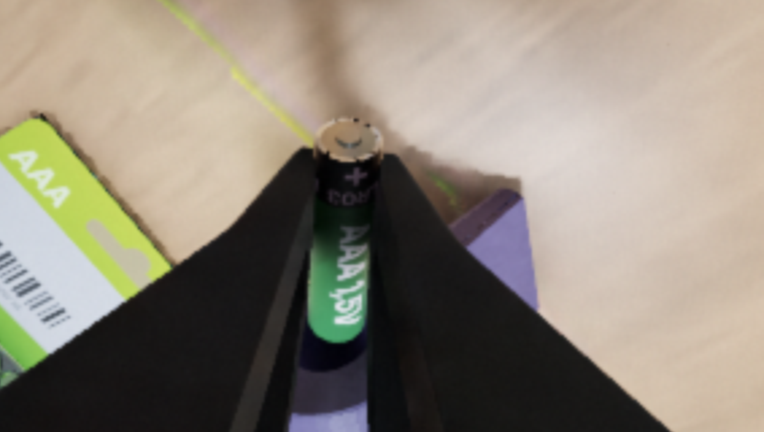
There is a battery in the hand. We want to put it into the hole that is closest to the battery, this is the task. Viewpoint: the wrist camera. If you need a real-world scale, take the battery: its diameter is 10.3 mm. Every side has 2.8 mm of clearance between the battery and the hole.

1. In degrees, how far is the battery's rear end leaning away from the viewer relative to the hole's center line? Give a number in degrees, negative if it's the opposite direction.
-16

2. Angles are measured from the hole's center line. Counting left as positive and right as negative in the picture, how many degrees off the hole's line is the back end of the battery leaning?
-11°

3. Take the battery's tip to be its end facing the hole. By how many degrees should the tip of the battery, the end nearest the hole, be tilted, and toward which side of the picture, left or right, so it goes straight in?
11° to the right

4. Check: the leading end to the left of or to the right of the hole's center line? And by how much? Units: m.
0.0022 m right

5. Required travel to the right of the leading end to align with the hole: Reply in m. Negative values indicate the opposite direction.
-0.0022

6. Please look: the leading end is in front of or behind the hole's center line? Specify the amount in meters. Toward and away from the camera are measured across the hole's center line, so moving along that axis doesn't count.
0.0021 m in front
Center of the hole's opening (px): [329, 337]
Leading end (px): [336, 318]
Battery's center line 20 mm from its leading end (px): [341, 245]
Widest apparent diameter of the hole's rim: 87 px
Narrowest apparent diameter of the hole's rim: 61 px
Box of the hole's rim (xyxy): [287, 307, 371, 372]
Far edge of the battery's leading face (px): [331, 294]
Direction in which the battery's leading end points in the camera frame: [-0.05, 0.81, 0.59]

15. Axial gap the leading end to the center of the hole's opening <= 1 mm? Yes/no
No
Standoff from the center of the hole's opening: 0.0056 m
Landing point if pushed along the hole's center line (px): [343, 342]
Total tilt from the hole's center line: 19°
